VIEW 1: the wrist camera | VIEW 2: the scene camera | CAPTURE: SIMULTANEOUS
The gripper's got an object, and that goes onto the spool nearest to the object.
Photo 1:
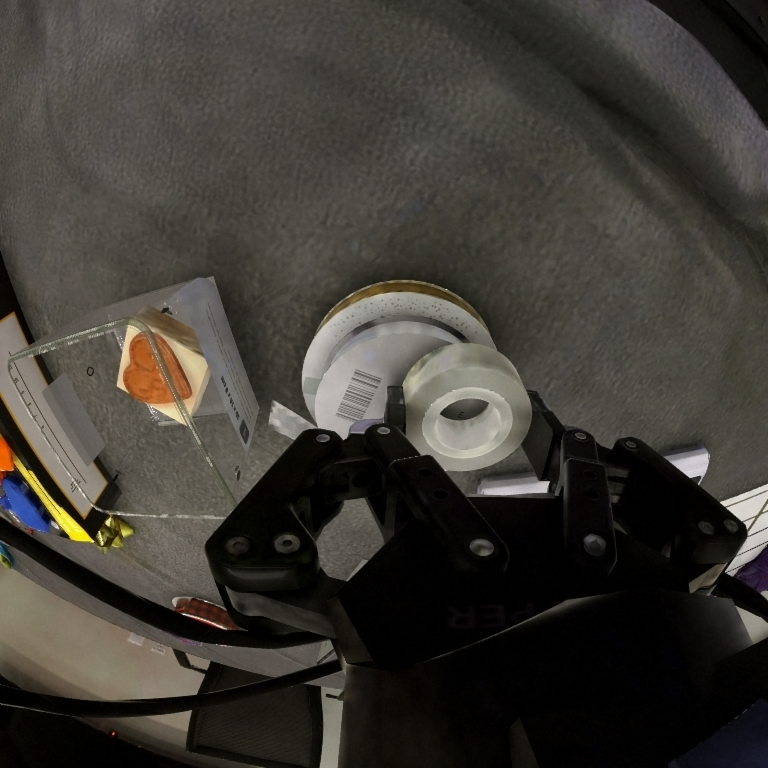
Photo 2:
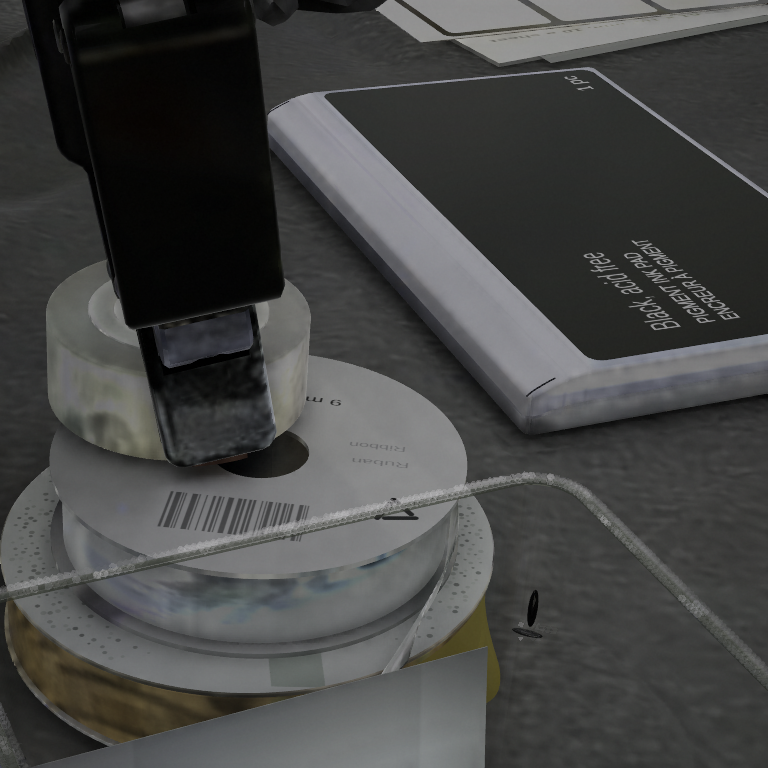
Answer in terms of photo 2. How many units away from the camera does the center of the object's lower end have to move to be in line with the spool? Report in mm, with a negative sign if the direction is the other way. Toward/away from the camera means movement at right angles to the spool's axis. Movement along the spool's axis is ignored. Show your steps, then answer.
Photo 2: leading end at (179, 394), spool at (260, 450)
Photo 1: leading end at (459, 396), spool at (405, 416)
Let g be the gap along the axis, d the offset away from photo 2's camera, and s the offset to the right in photo 2
s ≈ -16.6 mm
In photo 2 it looks 11.2 mm out along the axis: 0.84 g + 0.54 d + 0.01 s = 11.2
In photo 1 it looks 23.8 mm across the axis (right is positive): 0.96 d - 0.27 s = 23.8
Solving: g = 0.6 mm, d = 20.1 mm
Final answer: -20.1
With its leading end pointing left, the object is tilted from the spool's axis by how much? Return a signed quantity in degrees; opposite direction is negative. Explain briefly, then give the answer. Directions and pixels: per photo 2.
Leading end at (179, 394)
10 mm back along its center line: (179, 352)
If it were straight, that would be at (179, 351)
The difference has a component of 0.5 px right
At about 4.93 px/mm, that's 0.5 / 4.93 = 0.1 mm
Its rear end leans asin(0.1 / 10) = 1° that way, so its leading end points left
Final answer: 1
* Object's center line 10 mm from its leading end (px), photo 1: (462, 410)
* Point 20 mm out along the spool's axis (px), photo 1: (406, 446)
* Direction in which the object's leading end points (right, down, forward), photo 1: [0.03, -0.55, 0.84]
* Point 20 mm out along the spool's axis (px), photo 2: (263, 363)
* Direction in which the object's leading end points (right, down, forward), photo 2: [-0.07, 0.86, 0.50]
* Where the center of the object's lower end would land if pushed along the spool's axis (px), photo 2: (179, 397)
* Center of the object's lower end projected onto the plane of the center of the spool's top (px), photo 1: (459, 395)
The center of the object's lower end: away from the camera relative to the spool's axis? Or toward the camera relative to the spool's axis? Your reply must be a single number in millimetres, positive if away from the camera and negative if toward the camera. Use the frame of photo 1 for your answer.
-7.6
